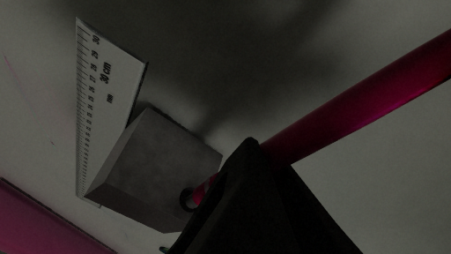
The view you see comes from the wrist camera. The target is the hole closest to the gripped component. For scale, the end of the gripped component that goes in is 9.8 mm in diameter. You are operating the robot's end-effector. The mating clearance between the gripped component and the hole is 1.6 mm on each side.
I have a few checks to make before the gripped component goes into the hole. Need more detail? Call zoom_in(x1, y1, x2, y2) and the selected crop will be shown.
zoom_in(130, 154, 230, 254)
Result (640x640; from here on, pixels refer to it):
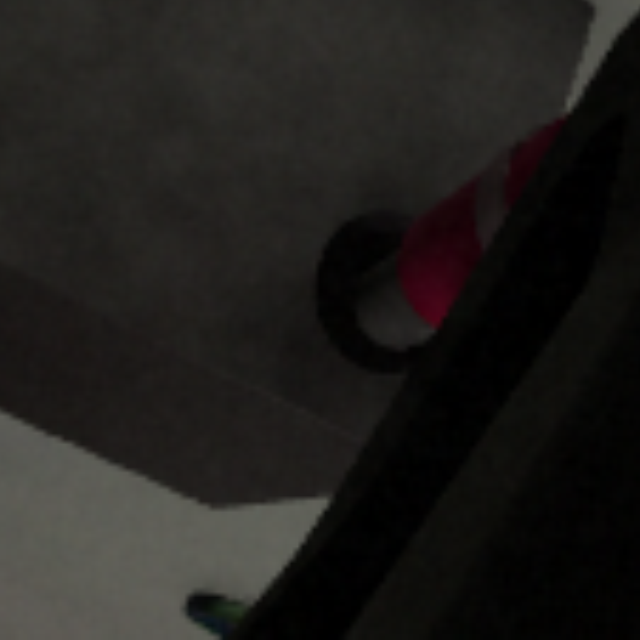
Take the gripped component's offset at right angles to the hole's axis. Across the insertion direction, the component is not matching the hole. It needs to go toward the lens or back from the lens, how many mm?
Back from the lens, 0.9 mm.
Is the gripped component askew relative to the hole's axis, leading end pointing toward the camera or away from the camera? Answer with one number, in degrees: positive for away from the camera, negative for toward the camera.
7.9
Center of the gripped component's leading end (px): [394, 304]
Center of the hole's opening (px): [386, 290]
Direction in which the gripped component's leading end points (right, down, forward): [-0.45, 0.42, 0.79]
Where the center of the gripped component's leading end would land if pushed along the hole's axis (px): [380, 308]
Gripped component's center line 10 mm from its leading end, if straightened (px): [460, 287]
